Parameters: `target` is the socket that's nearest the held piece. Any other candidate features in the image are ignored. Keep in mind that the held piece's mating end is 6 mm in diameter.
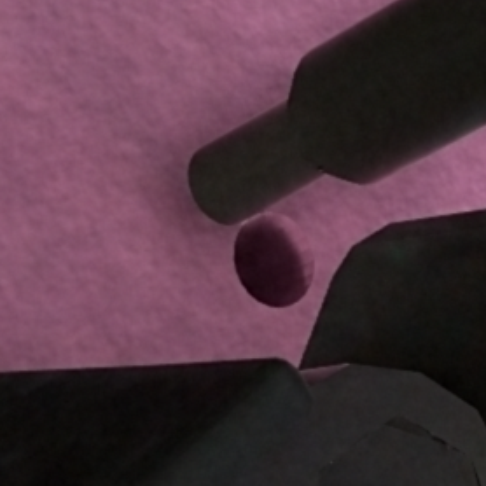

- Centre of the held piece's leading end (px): (222, 184)
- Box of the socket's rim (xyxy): [233, 211, 314, 308]
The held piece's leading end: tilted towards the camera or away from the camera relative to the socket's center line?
Towards
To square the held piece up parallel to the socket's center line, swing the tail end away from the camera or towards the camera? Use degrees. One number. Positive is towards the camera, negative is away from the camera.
8
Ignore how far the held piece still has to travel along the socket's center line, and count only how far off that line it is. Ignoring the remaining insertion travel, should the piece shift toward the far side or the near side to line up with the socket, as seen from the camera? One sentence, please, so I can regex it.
It should shift toward the far side.
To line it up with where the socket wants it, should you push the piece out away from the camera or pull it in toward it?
Push out
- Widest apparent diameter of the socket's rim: 98 px
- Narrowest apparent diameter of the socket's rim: 79 px
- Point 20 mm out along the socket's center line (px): (443, 180)
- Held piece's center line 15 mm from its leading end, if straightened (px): (349, 118)
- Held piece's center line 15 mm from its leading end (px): (367, 102)
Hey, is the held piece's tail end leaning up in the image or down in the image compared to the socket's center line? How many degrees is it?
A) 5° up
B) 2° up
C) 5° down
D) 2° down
B
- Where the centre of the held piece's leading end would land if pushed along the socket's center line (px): (178, 206)
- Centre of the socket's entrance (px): (274, 259)
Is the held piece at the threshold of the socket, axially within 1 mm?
No
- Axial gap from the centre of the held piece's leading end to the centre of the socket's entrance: 6 mm
